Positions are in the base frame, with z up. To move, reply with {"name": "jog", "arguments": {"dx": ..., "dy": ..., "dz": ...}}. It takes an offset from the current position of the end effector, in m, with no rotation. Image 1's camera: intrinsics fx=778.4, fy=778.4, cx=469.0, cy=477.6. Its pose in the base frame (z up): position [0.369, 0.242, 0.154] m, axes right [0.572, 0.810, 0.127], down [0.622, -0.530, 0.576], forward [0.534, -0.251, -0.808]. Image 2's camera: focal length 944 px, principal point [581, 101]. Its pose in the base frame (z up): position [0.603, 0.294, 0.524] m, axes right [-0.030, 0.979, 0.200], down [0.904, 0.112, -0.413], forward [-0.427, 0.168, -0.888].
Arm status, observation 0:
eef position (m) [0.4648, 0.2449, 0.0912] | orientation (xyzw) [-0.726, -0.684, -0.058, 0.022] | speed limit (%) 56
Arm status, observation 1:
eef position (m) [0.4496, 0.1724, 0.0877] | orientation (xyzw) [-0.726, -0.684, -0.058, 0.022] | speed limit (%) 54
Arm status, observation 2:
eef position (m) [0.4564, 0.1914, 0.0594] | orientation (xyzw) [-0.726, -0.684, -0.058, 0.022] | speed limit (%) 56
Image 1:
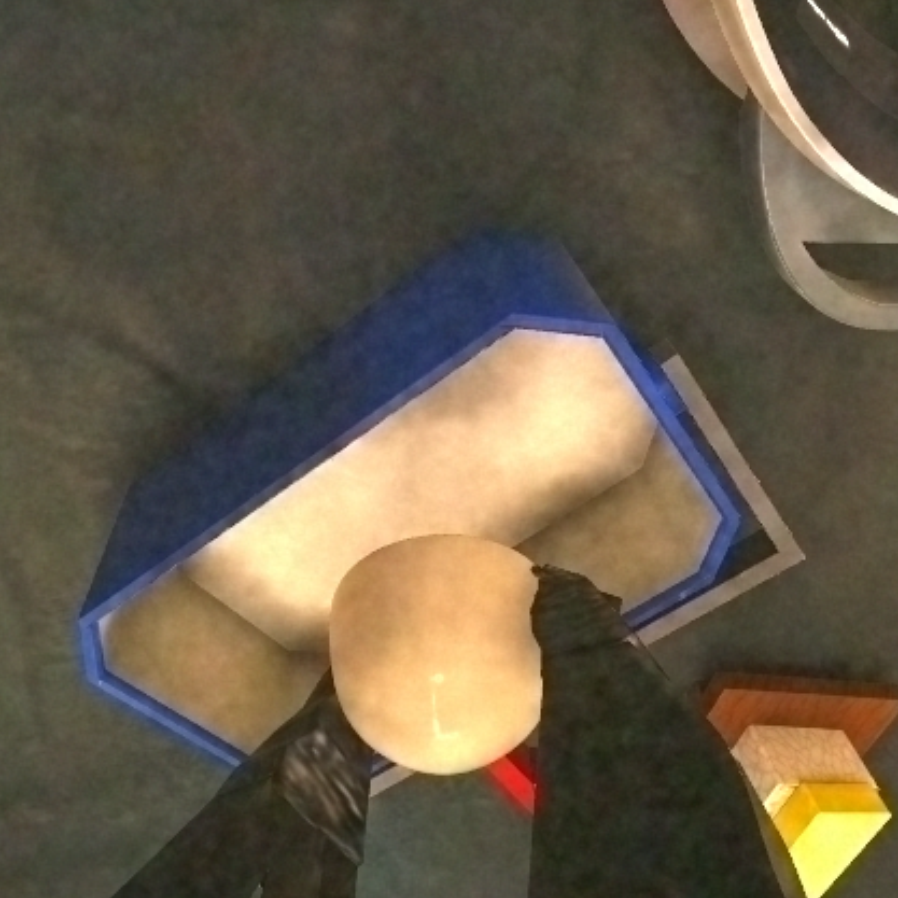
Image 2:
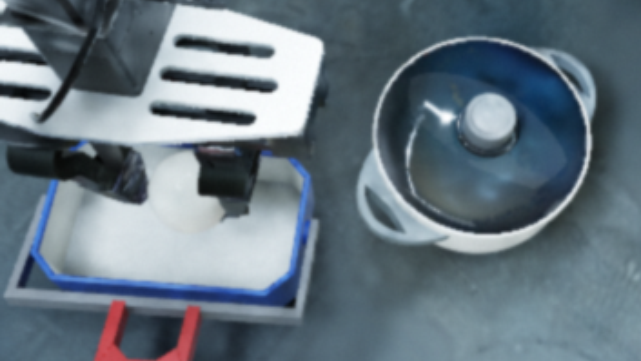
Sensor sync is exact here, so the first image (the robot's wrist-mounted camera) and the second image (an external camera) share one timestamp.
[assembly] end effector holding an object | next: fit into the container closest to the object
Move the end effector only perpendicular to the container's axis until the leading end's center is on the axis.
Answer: {"name": "jog", "arguments": {"dx": 0.0052, "dy": -0.0100, "dz": 0.0000}}
